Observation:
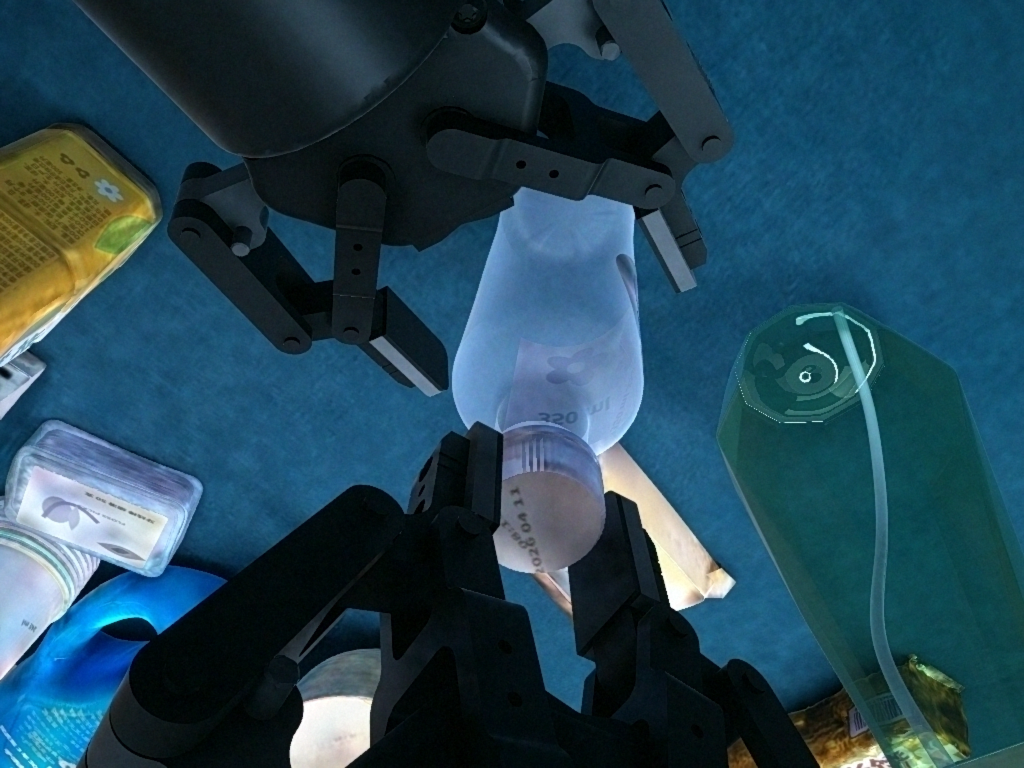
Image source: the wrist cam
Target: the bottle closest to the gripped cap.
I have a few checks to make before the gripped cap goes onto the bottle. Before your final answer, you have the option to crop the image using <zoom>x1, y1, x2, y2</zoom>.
<zoom>430, 370, 610, 550</zoom>
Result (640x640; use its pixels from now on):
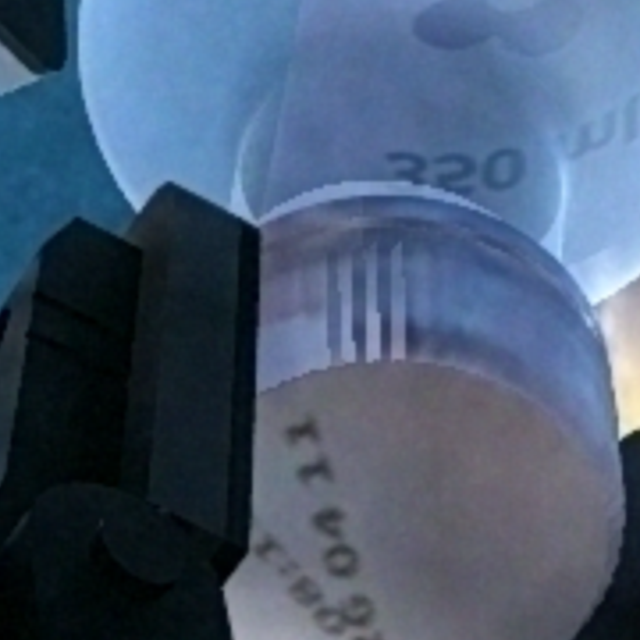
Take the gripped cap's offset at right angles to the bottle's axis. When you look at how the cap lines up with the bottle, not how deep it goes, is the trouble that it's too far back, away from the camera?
Yes
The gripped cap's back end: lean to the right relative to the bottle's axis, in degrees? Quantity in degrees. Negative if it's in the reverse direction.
5.1
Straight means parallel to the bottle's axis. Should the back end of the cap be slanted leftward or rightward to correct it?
It should be slanted leftward.
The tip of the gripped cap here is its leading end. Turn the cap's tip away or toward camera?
toward
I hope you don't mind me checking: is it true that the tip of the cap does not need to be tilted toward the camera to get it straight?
No
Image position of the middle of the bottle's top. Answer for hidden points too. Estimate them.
(384, 320)
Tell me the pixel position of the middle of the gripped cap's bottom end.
(379, 393)
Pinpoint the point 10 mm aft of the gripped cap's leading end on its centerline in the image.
(386, 477)
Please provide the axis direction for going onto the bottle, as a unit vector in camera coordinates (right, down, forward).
[0.07, -0.55, 0.83]
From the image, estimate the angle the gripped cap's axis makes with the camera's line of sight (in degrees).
34.6
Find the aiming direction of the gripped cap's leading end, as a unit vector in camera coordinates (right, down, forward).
[-0.02, -0.46, 0.89]
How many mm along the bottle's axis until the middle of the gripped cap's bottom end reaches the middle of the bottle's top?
5.8 mm
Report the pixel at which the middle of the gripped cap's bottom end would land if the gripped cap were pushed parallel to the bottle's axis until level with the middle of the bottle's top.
(383, 341)
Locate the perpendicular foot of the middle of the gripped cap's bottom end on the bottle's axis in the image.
(380, 371)
